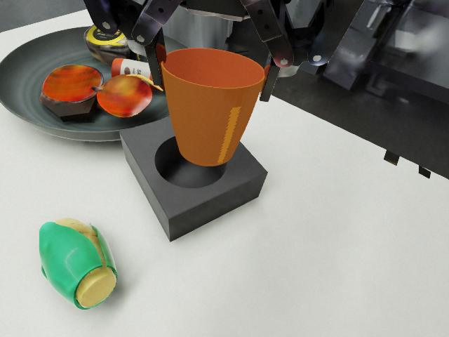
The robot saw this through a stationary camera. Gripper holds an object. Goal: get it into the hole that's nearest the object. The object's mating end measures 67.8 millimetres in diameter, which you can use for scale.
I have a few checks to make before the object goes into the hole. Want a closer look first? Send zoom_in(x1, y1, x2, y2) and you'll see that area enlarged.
zoom_in(130, 30, 310, 210)
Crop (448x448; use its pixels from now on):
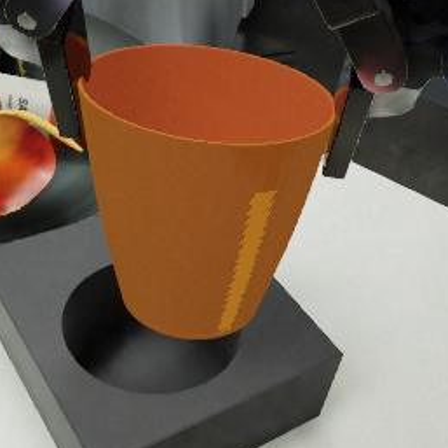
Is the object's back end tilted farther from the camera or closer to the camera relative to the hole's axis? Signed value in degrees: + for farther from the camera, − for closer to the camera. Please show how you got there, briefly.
If it were straight, the object would be seen about 44° from end-on
It's seen about 53° from end-on
Its back end leans 53 - 44 = 9° farther from the camera, so its bottom points closer to the camera
Answer: 9
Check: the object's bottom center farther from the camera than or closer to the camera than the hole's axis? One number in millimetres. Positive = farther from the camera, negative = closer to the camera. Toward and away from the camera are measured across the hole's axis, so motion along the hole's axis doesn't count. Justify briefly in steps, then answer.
Bottom at (190, 297), hole at (153, 320)
Gap along the axis ≈ 9.1 mm
Pushed straight in, it lands at (188, 313)
Its miss has a component of 9.5 px farther from the camera
Scale that way ≈ 1.92 px/mm
Offset = 9.5 / 1.92 = 4.9 mm
Answer: 4.9
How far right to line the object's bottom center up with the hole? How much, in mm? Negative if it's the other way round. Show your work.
Bottom at (190, 297), hole at (153, 320)
Gap along the axis ≈ 9.1 mm
Pushed straight in, it lands at (188, 313)
Its miss has a component of 34.1 px right
Scale that way ≈ 2.59 px/mm
Offset = 34.1 / 2.59 = 13.2 mm
Answer: -13.2
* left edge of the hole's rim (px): (62, 313)
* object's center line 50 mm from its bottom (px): (201, 176)
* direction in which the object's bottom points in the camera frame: [-0.12, 0.75, 0.65]
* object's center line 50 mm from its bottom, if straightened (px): (201, 189)
